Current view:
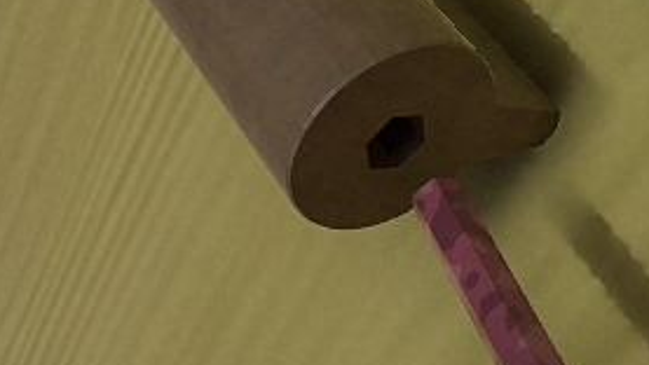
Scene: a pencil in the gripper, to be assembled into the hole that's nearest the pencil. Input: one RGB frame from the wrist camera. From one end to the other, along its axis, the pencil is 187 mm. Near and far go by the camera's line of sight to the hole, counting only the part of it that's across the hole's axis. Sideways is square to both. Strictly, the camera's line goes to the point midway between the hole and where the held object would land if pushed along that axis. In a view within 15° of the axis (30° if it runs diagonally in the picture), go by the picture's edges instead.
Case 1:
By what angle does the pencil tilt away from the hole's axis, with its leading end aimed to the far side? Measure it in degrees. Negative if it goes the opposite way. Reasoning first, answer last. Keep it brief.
If it were straight, the pencil would be seen about 57° from end-on
It's seen about 50° from end-on
Its back end leans 57 - 50 = 7° to the near side, so its leading end points to the far side
Answer: 7
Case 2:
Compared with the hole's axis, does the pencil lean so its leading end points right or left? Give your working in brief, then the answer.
Leading end at (436, 196)
20 mm back along its center line: (499, 311)
If it were straight, that would be at (524, 307)
The difference has a component of 21.1 px left
At about 8.49 px/mm, that's 21.1 / 8.49 = 2.5 mm
Its back end leans asin(2.5 / 20) = 7° that way, so its leading end points right
Answer: right
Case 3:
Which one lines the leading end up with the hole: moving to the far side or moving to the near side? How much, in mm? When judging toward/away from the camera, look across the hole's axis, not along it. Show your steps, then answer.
Leading end at (436, 196), hole at (395, 142)
Gap along the axis ≈ 8.8 mm
Pushed straight in, it lands at (401, 152)
Its miss has a component of 10.9 px to the far side
Scale that way ≈ 4.55 px/mm
Offset = 10.9 / 4.55 = 2.4 mm
Answer: 2.4 mm to the near side
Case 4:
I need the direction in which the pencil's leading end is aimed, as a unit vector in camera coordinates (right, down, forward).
[-0.37, -0.71, 0.59]
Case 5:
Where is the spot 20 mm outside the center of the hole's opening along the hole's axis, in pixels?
(479, 247)
